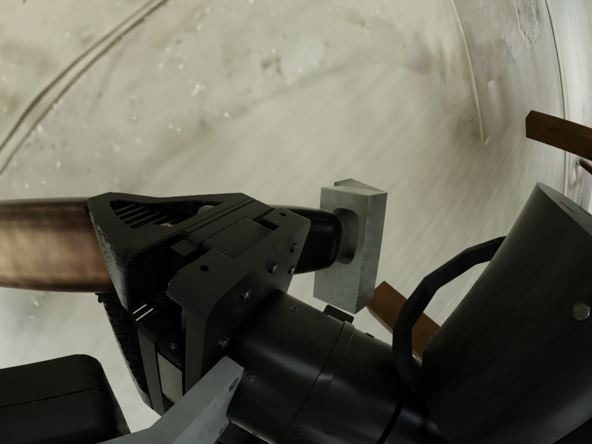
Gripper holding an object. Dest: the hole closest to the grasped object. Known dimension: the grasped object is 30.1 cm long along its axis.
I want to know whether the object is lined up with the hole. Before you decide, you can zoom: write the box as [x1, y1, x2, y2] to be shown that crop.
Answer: [300, 190, 410, 300]
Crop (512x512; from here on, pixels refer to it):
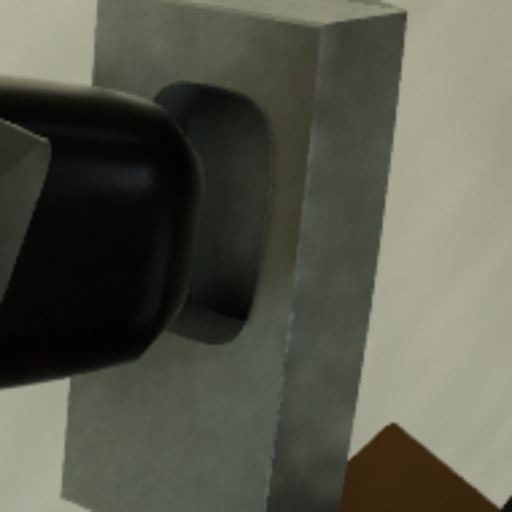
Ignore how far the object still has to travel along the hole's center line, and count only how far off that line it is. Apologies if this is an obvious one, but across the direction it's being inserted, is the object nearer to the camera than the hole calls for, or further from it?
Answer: nearer
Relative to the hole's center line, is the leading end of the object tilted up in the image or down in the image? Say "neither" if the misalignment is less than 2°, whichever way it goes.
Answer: Down
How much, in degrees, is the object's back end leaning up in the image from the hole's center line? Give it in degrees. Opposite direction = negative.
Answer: 13
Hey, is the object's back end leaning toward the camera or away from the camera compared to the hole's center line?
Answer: Away
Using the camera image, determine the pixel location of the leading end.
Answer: (173, 228)
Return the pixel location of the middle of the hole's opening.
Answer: (198, 215)
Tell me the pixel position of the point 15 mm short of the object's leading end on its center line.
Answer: (89, 231)
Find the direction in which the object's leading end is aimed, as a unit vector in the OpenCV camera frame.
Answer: [0.88, 0.00, 0.47]
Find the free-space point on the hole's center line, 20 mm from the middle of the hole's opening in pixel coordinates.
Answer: (124, 240)
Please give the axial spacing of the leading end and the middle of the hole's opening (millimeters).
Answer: 11
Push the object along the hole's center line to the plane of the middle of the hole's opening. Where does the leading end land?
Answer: (210, 215)
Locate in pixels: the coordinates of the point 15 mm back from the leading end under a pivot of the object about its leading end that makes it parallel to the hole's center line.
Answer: (114, 248)
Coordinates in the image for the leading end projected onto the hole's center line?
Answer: (160, 228)
